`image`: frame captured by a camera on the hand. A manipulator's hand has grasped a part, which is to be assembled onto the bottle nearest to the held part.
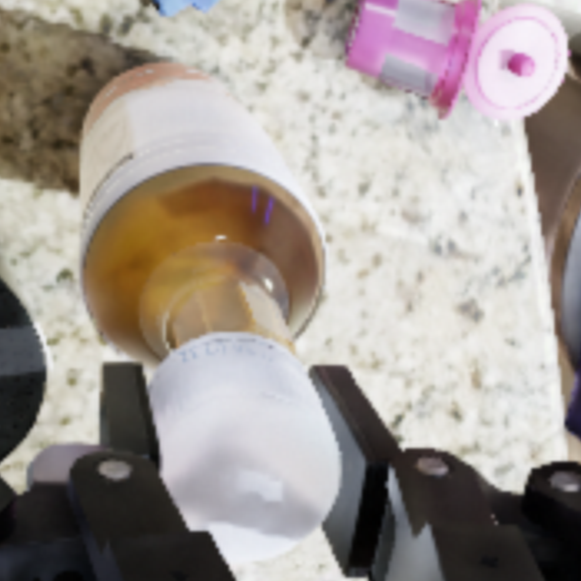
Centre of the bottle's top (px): [243, 377]
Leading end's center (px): [228, 414]
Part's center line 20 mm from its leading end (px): [240, 470]
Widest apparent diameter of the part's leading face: 176 px
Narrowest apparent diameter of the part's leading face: 159 px
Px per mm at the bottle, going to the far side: 4.1
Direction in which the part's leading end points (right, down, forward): [0.02, -0.26, 0.96]
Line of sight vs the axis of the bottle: 30°
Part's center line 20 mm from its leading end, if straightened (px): [245, 480]
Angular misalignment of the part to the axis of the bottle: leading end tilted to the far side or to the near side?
Far side
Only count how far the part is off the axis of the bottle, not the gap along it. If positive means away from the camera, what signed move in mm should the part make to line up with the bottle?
+13.9 mm
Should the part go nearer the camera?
No
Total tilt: 6°
